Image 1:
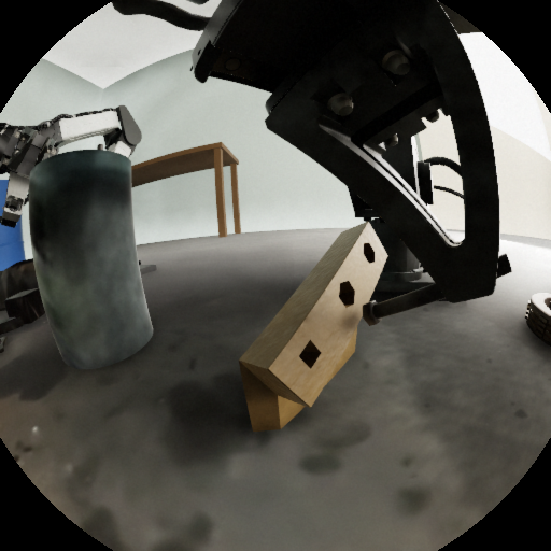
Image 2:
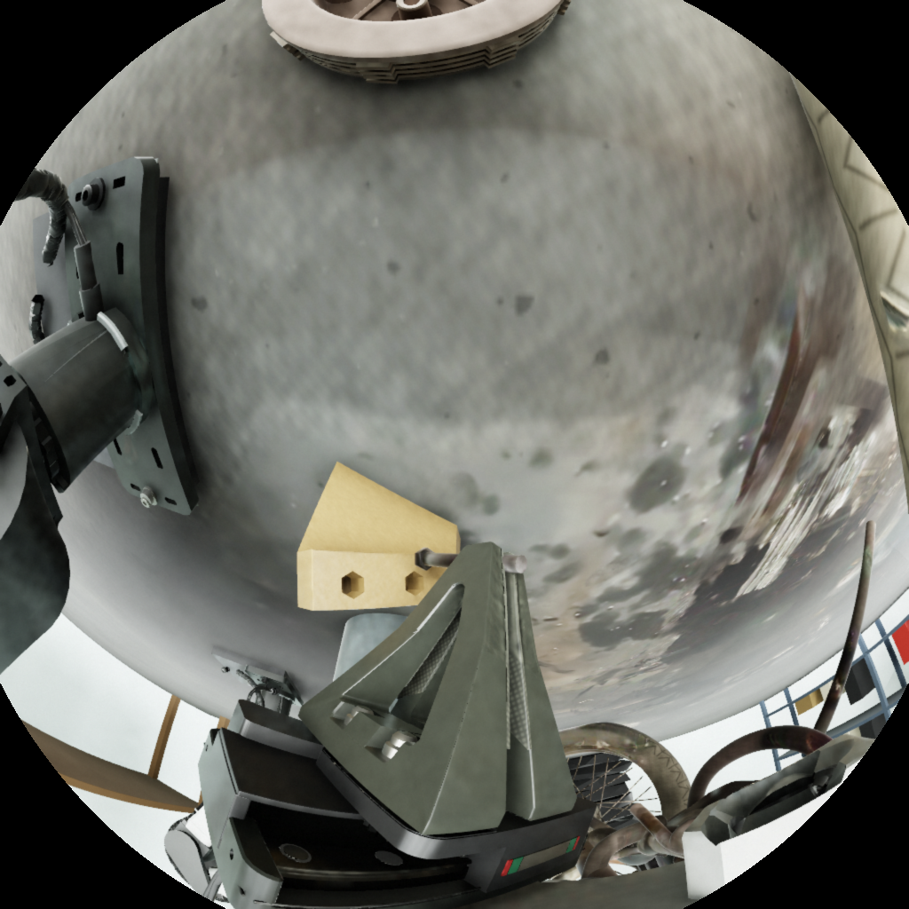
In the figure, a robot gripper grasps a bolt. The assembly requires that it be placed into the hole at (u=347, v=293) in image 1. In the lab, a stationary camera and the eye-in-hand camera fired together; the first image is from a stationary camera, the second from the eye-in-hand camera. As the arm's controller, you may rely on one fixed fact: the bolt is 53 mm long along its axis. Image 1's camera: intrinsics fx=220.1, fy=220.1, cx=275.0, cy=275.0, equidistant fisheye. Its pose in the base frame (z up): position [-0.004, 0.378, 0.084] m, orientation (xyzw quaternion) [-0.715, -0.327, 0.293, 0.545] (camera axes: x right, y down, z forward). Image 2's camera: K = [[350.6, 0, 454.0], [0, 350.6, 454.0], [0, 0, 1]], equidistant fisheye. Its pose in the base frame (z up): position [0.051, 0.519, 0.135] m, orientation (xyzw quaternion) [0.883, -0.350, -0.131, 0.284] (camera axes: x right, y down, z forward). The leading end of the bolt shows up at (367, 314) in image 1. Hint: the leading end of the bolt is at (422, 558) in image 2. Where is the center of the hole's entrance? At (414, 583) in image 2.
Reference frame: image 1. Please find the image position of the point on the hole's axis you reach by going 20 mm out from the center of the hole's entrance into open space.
(395, 284)
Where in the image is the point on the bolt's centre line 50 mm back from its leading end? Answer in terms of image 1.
(500, 266)
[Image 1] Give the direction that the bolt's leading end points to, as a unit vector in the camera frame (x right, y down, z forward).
[-0.52, 0.34, 0.79]
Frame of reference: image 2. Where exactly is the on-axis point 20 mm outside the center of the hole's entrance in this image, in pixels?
(446, 582)
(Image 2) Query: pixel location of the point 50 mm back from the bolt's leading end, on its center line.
(513, 563)
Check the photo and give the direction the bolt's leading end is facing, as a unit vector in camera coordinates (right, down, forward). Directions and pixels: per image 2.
[-0.61, 0.20, 0.77]
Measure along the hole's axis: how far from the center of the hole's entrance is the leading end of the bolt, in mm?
4.4 mm
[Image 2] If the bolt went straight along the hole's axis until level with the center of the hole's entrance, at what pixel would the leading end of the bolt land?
(415, 559)
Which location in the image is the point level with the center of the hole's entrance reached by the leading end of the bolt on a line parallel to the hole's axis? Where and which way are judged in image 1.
(358, 315)
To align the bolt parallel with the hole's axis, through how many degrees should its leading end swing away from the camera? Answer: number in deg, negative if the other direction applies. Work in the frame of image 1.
-1
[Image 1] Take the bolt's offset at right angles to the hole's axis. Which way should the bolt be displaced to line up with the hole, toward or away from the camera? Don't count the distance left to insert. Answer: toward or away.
toward
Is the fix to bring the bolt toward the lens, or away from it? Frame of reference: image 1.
Toward the lens, 5.4 mm.
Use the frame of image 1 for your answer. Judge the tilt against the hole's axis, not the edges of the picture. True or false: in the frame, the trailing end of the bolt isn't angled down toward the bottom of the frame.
True
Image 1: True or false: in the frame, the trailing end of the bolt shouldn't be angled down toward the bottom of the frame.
False
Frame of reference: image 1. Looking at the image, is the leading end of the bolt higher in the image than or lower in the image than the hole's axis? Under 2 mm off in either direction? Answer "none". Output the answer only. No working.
lower
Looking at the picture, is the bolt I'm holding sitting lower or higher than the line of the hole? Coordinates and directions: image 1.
lower
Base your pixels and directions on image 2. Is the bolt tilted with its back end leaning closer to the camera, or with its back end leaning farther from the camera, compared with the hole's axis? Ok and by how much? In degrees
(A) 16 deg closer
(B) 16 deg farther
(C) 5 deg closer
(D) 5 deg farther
C
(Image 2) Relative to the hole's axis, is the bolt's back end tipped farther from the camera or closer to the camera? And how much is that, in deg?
closer, 5 deg
